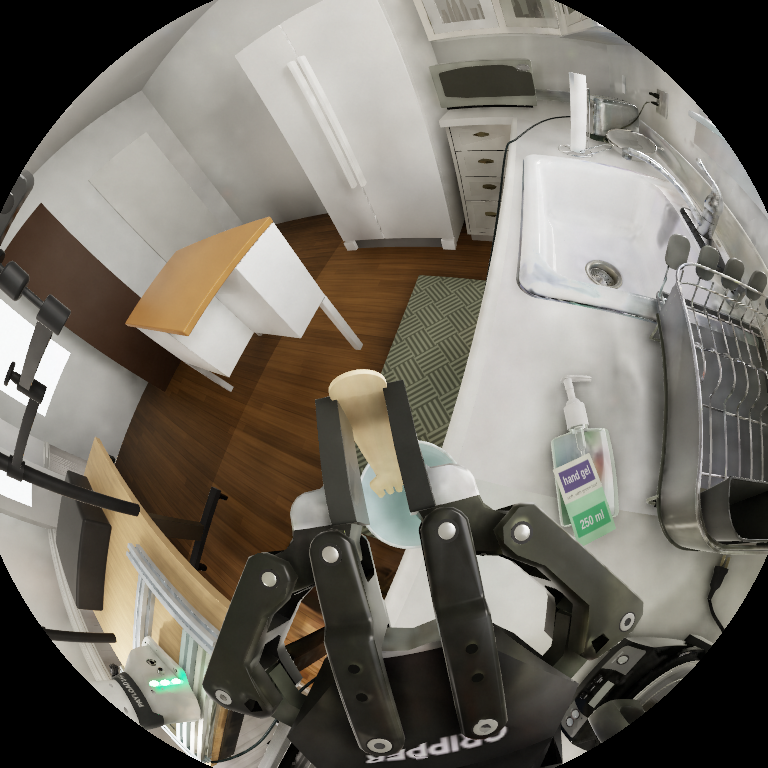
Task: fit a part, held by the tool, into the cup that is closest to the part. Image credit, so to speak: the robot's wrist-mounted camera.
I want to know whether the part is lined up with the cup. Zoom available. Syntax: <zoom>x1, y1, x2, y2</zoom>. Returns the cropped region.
<zoom>260, 390, 480, 610</zoom>
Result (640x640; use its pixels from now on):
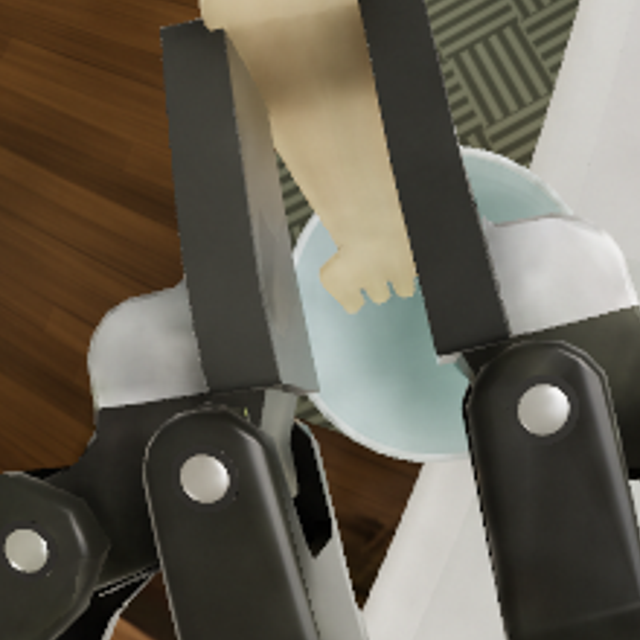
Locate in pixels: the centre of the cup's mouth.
[432, 301]
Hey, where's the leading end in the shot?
[394, 299]
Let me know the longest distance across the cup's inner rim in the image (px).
307
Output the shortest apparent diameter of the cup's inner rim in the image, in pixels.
295
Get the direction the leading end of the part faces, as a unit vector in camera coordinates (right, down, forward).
[0.11, 0.54, 0.84]
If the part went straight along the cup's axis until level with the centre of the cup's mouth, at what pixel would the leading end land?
[399, 301]
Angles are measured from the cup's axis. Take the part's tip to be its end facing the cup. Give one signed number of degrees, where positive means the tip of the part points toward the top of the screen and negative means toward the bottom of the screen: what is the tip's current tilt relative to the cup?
-9
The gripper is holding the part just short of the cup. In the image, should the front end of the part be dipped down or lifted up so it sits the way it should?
up
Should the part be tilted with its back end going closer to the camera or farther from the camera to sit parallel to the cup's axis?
farther
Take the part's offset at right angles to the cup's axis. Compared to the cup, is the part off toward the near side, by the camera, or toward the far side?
Toward the far side, 8.7 mm.
